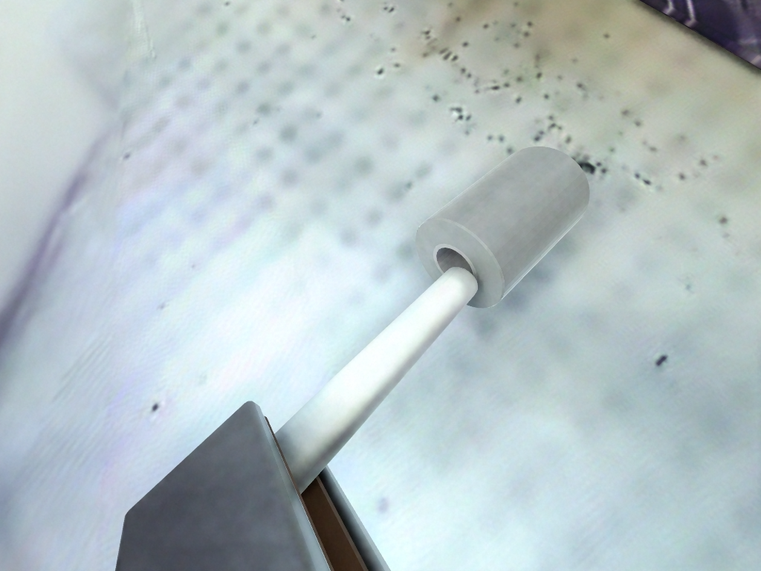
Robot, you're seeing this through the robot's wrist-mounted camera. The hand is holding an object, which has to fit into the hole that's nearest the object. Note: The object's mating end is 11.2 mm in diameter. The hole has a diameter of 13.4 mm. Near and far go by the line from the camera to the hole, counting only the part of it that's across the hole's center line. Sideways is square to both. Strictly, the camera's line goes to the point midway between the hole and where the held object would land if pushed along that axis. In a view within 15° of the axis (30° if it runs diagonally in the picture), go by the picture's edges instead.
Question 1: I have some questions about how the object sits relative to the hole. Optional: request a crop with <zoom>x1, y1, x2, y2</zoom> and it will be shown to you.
<zoom>380, 170, 570, 360</zoom>
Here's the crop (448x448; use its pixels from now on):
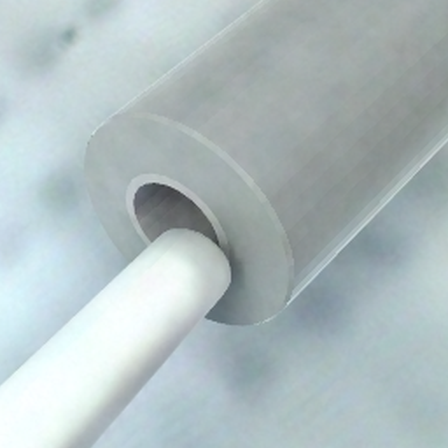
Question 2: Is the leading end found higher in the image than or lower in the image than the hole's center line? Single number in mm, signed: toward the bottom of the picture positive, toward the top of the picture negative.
4.5
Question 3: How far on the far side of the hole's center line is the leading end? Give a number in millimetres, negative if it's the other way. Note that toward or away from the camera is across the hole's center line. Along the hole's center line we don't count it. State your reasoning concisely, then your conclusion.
Leading end at (200, 254), hole at (174, 227)
Gap along the axis ≈ 1.4 mm
Pushed straight in, it lands at (207, 248)
Its miss has a component of 9.7 px nearer to the camera
Scale that way ≈ 4.49 px/mm
Offset = 9.7 / 4.49 = 2.2 mm
Final answer: -2.2
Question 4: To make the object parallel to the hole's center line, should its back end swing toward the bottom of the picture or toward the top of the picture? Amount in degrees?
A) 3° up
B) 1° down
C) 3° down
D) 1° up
A
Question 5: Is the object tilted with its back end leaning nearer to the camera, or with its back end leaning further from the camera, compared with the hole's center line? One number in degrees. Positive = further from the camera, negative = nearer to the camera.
0
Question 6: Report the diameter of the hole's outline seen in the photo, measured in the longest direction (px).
108
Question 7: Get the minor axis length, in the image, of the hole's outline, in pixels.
59
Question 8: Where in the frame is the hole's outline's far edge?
(155, 247)
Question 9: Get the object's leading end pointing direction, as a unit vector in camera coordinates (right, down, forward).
[0.70, -0.64, 0.32]
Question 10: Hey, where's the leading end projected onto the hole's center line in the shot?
(167, 234)
